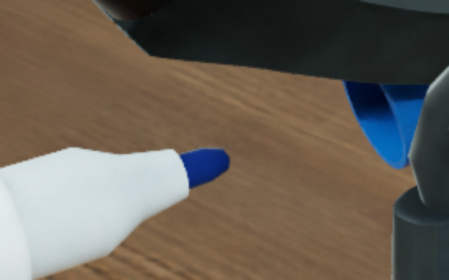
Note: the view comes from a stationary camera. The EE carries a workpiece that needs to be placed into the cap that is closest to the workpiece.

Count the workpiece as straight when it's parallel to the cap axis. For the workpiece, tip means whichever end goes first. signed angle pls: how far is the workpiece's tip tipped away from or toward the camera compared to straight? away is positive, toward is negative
+5°
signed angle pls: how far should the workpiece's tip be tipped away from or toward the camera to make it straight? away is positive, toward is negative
-5°
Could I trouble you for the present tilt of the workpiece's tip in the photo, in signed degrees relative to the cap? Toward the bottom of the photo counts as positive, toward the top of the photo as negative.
+7°
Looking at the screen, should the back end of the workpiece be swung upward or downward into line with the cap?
downward
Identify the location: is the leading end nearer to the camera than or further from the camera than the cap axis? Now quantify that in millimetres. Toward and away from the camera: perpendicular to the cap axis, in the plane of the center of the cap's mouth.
Further, 3.0 mm
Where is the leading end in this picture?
(229, 157)
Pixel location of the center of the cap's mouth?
(372, 109)
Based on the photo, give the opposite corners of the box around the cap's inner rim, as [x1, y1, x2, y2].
[343, 56, 402, 162]
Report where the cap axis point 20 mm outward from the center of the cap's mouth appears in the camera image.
(219, 182)
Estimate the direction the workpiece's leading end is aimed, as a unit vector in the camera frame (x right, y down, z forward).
[0.87, -0.29, 0.39]
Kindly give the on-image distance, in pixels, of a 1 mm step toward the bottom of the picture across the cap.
8.7
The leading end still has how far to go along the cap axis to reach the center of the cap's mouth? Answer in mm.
16.9 mm
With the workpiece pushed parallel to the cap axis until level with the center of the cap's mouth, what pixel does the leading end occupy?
(358, 96)
